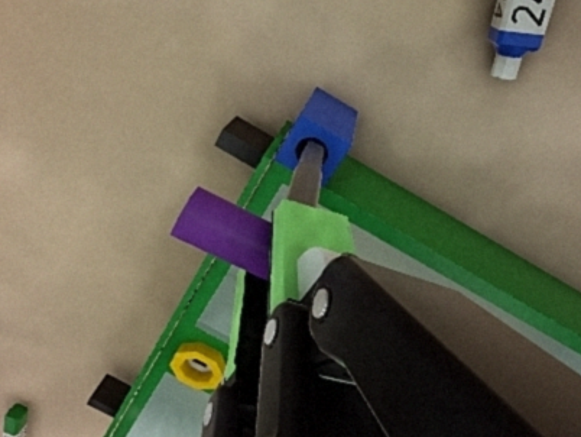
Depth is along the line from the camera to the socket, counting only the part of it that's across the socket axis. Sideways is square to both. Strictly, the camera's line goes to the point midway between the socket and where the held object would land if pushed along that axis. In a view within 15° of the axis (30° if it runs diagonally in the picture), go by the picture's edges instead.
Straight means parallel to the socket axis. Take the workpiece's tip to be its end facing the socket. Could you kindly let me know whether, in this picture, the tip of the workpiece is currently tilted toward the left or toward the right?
The tip is tilted toward the left.

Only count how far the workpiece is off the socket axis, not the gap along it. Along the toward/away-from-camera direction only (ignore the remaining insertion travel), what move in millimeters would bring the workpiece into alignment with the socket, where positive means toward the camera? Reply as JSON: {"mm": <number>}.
{"mm": -3.2}
